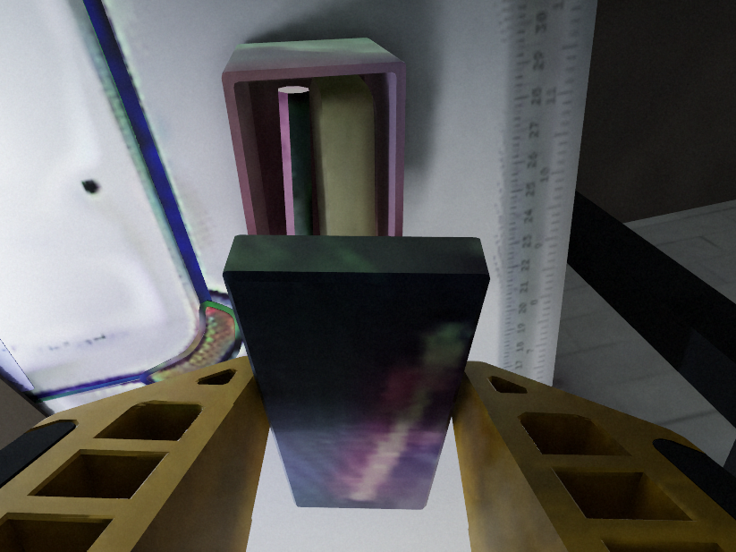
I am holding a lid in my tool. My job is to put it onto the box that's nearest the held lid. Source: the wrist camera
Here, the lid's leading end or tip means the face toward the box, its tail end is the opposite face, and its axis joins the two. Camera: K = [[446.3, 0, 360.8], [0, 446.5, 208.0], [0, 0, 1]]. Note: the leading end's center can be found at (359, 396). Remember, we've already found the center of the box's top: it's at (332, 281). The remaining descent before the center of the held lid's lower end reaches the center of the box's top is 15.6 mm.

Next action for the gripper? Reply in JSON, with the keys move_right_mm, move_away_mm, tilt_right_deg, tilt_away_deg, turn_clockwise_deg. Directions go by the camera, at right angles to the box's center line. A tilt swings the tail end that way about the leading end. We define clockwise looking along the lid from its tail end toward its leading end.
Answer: {"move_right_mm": -0.9, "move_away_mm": -20.1, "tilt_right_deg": 12, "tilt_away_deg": -12, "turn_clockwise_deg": 0}
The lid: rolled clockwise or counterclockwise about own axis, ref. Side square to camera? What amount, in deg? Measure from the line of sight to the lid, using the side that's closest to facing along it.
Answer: Counterclockwise, 1°
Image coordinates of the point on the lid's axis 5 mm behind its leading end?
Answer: (358, 419)
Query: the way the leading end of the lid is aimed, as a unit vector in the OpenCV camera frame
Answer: [0.02, -0.65, 0.76]
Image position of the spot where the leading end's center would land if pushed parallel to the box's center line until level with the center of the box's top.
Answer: (348, 344)
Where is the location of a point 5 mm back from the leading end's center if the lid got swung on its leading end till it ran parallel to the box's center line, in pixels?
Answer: (363, 416)
